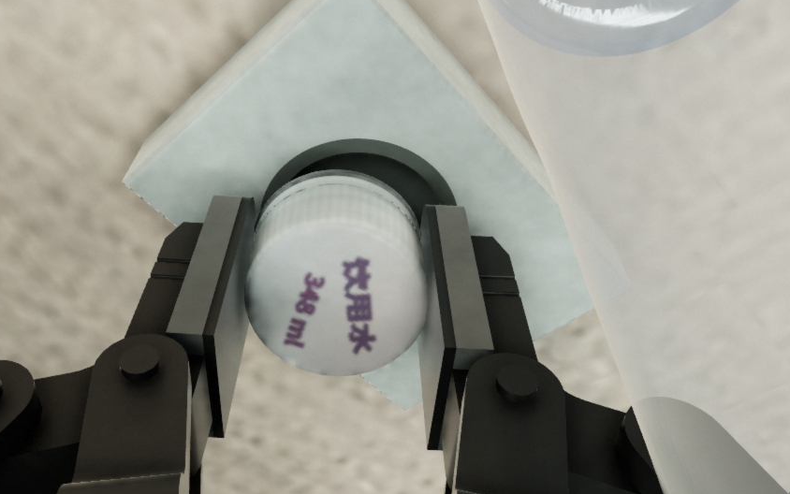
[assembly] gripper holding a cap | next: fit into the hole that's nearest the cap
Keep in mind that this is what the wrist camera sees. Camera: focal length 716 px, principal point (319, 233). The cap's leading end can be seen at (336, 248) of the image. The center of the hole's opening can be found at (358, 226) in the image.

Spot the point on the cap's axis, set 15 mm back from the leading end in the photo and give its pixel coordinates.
(333, 290)

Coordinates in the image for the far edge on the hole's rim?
(353, 290)

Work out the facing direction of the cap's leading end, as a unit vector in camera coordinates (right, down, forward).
[0.06, -0.45, 0.89]

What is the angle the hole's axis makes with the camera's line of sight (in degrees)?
35°

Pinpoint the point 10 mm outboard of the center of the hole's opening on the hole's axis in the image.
(356, 257)

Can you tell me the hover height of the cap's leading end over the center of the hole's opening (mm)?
10 mm

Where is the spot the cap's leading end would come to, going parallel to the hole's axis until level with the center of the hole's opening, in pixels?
(339, 218)

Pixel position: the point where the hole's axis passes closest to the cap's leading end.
(356, 256)

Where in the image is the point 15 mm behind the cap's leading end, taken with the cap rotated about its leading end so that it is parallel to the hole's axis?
(331, 301)

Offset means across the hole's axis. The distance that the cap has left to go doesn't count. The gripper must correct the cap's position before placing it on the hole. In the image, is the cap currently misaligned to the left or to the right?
To the left

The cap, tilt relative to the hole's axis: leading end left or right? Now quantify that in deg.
left, 1°

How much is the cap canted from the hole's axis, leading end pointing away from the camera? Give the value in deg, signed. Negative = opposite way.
9

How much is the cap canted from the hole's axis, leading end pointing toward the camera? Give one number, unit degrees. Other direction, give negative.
-9

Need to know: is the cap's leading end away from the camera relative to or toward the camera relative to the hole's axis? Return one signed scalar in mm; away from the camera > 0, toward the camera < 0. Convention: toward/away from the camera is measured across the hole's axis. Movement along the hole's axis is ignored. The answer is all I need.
-2

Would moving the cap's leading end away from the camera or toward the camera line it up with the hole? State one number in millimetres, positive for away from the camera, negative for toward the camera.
2

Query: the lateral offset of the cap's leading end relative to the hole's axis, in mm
4 mm
